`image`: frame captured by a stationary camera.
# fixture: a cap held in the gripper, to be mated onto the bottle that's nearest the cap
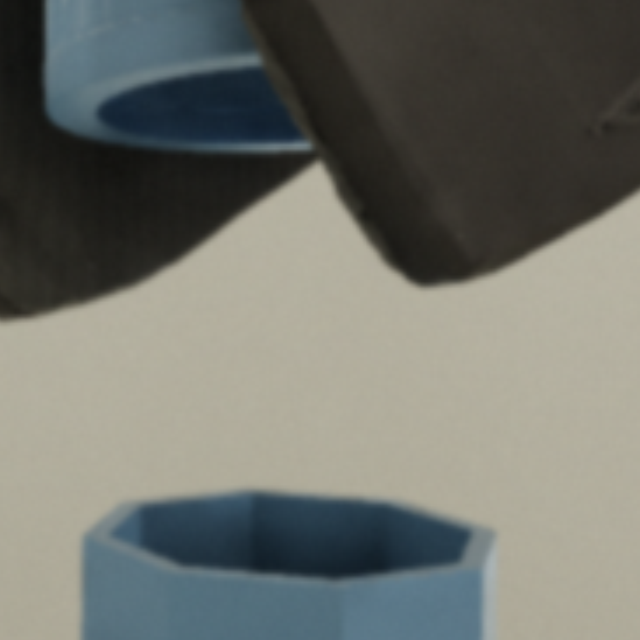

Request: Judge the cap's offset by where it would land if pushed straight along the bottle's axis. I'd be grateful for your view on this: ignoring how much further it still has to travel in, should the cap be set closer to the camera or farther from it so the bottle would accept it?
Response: closer

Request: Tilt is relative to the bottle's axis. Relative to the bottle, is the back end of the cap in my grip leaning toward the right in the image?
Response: No

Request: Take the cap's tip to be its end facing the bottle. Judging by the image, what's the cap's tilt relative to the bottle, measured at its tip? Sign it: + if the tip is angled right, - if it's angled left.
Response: 3°

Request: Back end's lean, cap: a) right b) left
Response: b

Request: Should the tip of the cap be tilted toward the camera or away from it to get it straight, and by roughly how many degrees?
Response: Away from the camera, 14°

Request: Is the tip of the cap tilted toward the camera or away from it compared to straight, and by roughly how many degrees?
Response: Toward the camera, 14°

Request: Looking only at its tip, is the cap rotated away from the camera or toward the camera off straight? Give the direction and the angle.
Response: Toward the camera, 14°
